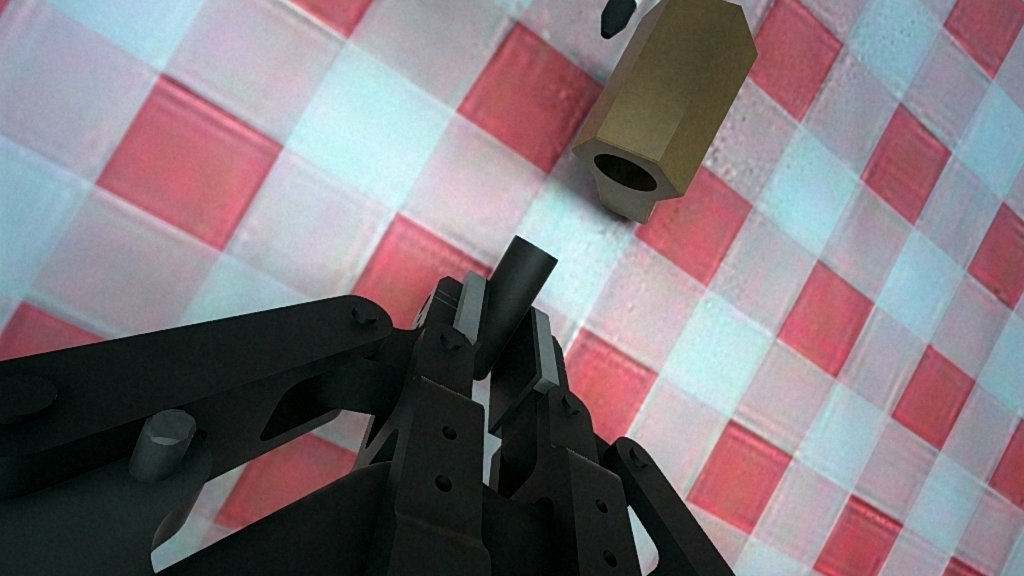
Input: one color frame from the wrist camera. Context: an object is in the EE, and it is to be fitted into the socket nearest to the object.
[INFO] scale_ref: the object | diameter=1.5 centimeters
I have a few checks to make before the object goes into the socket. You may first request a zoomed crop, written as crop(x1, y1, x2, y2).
crop(420, 60, 760, 400)
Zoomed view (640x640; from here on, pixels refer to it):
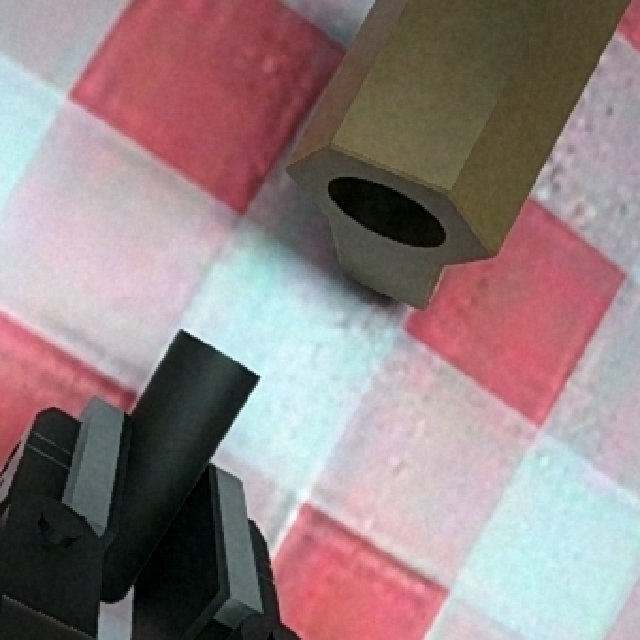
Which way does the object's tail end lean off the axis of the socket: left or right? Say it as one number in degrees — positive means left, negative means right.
3
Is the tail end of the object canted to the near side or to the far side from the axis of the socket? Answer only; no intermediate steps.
far side
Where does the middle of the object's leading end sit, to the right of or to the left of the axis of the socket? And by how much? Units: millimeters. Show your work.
Leading end at x=220, y=352, socket at x=385, y=213
Gap along the axis ≈ 32.0 mm
Pushed straight in, it lands at x=315, y=175
Its miss has a component of 79.6 px left
Scale that way ≈ 6.33 px/mm
Offset = 79.6 / 6.33 = 12.6 mm
=> left, 12.6 mm
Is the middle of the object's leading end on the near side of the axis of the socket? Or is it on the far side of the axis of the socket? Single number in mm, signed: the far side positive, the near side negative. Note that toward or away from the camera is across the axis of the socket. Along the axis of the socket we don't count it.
-1.1
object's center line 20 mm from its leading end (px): x=155, y=461
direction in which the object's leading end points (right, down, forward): [0.51, -0.86, -0.07]
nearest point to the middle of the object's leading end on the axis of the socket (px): x=290, y=391
